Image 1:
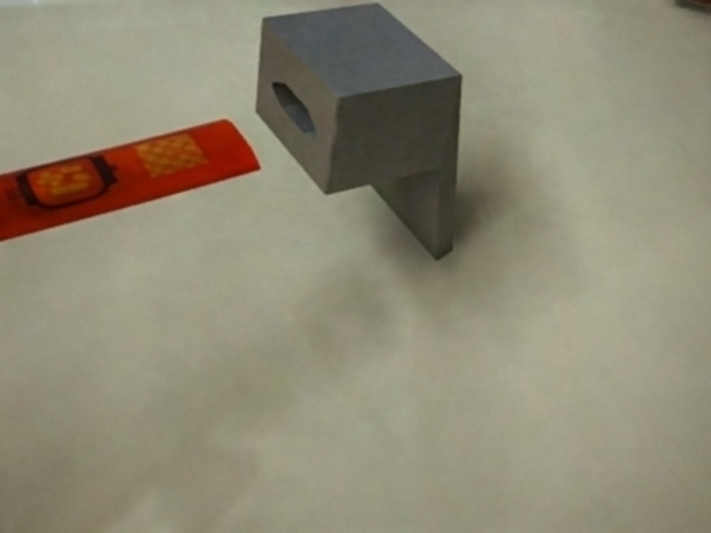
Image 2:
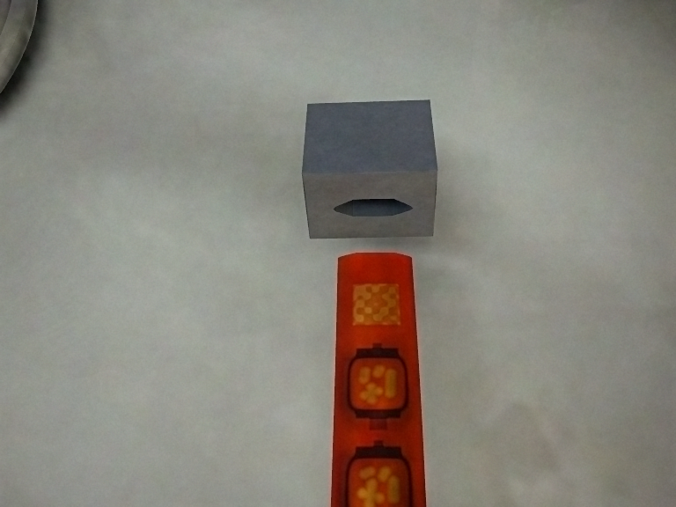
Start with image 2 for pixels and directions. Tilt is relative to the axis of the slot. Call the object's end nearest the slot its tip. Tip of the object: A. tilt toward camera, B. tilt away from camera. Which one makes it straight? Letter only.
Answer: B
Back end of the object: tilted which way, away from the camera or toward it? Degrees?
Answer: Away from the camera, 4°
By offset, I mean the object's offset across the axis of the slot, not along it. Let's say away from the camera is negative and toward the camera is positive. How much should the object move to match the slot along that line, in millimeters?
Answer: +7.0 mm
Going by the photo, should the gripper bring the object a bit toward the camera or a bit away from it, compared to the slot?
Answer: A bit toward the camera, 7.0 mm.
